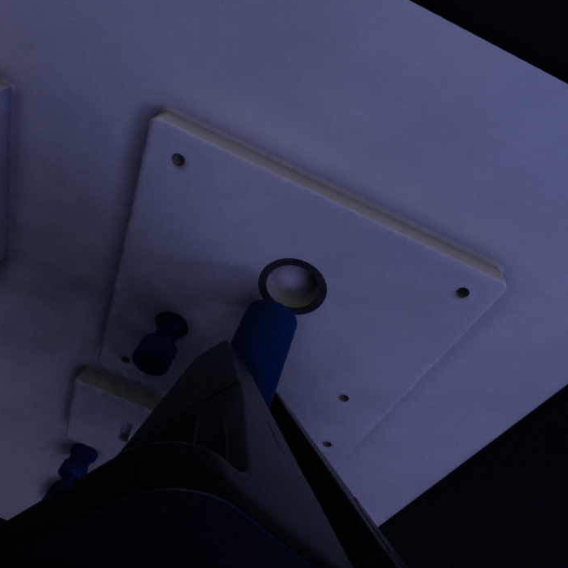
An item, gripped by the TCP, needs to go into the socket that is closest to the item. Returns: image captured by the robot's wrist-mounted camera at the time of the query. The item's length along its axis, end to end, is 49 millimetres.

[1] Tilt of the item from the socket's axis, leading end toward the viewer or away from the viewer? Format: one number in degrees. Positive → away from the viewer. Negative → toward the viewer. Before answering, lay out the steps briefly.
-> If it were straight, the item would be seen about 42° from end-on
It's seen about 50° from end-on
Its rear end leans 50 - 42 = 8° away from the viewer, so its leading end points toward the viewer
=> -8

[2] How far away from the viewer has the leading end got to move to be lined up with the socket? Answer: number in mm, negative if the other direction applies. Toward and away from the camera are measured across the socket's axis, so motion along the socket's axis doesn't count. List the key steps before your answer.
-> Leading end at (271, 317), socket at (292, 287)
Gap along the axis ≈ 11.8 mm
Pushed straight in, it lands at (278, 294)
Its miss has a component of 10.0 px away from the viewer
Scale that way ≈ 2.46 px/mm
Offset = 10.0 / 2.46 = 4.1 mm
=> -4.1

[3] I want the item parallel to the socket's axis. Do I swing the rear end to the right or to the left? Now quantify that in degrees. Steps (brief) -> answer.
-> Leading end at (271, 317)
20 mm back along its center line: (250, 371)
If it were straight, that would be at (256, 366)
The difference has a component of 4.8 px to the left
At about 3.77 px/mm, that's 4.8 / 3.77 = 1.3 mm
Its rear end leans asin(1.3 / 20) = 4° that way, so its leading end points to the right
=> 4° right
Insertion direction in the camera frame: [0.17, -0.55, 0.82]
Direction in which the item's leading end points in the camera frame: [0.26, -0.64, 0.72]
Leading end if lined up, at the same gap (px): (285, 311)
